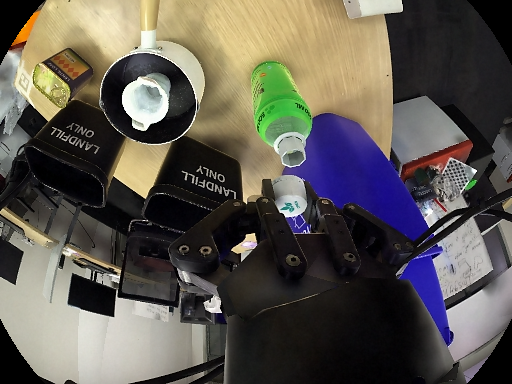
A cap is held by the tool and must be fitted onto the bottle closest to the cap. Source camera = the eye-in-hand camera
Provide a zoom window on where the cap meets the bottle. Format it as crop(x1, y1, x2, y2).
crop(240, 130, 350, 240)
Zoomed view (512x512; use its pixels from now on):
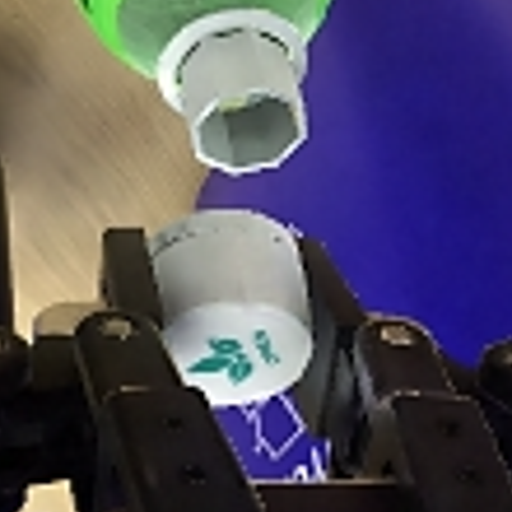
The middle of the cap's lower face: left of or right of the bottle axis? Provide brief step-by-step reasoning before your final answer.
Leading end at (217, 266), bottle at (249, 132)
Gap along the axis ≈ 29.5 mm
Pushed straight on, it lands at (195, 148)
Its miss has a component of 55.6 px left
Scale that way ≈ 5.01 px/mm
Offset = 55.6 / 5.01 = 11.1 mm
Answer: left
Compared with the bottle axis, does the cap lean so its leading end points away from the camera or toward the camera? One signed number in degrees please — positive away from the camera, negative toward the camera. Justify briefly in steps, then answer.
If it were straight, the cap would be seen about 54° from end-on
It's seen about 49° from end-on
Its rear end leans 54 - 49 = 5° toward the camera, so its leading end points away from the camera
Answer: 5
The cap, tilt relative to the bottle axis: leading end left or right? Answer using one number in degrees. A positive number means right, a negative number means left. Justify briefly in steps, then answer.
Leading end at (217, 266)
20 mm back along its center line: (228, 356)
If it were straight, that would be at (233, 361)
The difference has a component of 3.1 px left
At about 5.99 px/mm, that's 3.1 / 5.99 = 0.5 mm
Its rear end leans asin(0.5 / 20) = 1° that way, so its leading end points right
Answer: 1
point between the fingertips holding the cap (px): (207, 277)
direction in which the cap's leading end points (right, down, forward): [0.00, -0.76, 0.65]
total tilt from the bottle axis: 5°
